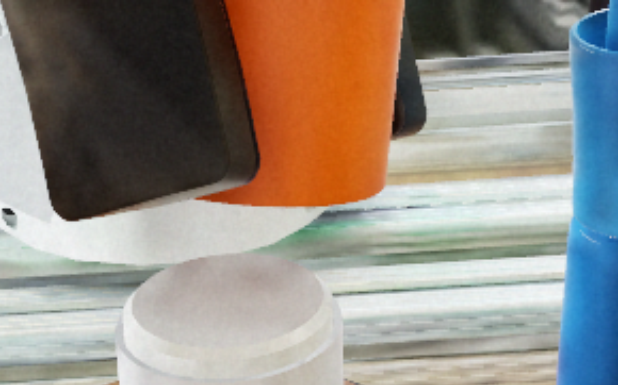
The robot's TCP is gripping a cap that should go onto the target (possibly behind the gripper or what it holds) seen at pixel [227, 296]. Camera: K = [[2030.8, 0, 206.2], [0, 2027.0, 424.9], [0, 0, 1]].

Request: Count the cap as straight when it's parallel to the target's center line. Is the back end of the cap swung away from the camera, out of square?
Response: Yes

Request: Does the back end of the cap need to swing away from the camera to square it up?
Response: No

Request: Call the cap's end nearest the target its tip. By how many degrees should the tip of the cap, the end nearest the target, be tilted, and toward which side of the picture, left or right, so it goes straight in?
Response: 7° to the right

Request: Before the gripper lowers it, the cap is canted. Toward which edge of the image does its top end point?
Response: Right

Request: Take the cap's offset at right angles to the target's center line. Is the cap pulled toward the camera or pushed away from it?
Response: pushed

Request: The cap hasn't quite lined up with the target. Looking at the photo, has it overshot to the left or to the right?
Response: It has overshot to the right.

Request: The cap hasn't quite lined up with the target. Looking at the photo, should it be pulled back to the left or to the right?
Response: It should be pulled back to the left.
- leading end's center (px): (255, 177)
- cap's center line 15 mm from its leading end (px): (265, 34)
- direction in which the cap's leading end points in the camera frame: [-0.06, 0.94, 0.33]
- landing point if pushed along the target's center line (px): (260, 284)
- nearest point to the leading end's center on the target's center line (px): (220, 189)
